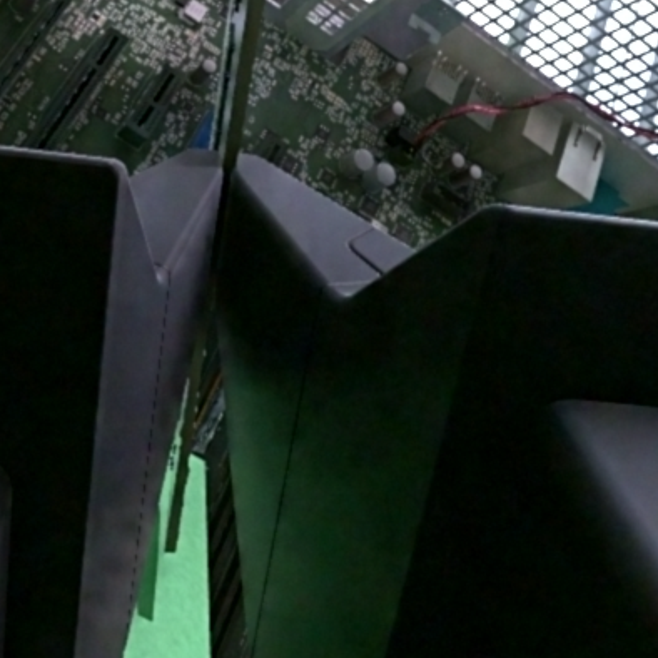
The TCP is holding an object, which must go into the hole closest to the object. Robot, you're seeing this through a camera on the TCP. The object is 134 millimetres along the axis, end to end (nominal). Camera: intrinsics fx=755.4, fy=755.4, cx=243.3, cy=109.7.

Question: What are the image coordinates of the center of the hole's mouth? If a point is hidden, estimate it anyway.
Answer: (149, 539)
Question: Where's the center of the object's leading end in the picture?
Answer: (176, 472)
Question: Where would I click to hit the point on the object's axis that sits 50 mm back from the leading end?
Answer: (208, 256)
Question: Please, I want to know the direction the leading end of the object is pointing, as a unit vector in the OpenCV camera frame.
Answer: [-0.14, 0.89, 0.44]
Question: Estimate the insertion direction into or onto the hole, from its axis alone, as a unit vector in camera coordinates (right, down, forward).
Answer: [-0.57, 0.81, 0.12]
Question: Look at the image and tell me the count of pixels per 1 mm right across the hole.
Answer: 6.0
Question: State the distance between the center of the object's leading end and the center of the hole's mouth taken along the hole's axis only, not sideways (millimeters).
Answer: 7.1 mm
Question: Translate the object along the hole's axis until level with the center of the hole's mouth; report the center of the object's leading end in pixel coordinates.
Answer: (155, 501)
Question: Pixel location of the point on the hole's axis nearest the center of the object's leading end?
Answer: (171, 508)
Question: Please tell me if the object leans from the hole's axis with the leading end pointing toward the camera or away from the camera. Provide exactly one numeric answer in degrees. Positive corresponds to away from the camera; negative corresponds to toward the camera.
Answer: 26
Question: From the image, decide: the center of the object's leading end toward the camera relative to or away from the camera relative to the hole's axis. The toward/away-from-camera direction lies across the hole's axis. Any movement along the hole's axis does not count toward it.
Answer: Away
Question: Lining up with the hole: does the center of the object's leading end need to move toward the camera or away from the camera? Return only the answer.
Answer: Toward
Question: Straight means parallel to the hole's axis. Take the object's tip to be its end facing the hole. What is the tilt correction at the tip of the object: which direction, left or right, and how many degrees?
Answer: Left, 18°
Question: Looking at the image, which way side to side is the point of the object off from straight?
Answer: Right
